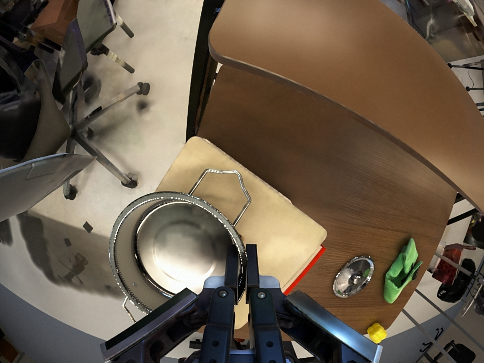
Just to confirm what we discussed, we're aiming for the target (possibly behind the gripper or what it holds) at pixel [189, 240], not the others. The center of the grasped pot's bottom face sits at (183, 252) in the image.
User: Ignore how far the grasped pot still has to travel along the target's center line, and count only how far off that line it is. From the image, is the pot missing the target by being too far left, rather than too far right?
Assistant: Yes
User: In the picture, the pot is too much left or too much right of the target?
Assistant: Too much left
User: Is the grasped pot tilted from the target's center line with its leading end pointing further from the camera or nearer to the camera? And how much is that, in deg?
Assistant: 9° further
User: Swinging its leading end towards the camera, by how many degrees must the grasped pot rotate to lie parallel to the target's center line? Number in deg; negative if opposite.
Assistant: 9
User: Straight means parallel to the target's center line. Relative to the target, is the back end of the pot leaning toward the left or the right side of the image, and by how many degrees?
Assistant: Toward the left side, 9 degrees
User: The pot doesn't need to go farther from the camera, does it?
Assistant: No, it doesn't.
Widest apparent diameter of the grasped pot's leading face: 107 px
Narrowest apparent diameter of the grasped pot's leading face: 95 px
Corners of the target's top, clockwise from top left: (193, 131), (287, 199), (191, 313), (112, 267)
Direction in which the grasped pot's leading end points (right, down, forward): [-0.01, 0.01, 1.00]
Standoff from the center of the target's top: 13 mm
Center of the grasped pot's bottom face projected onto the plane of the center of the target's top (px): (186, 245)
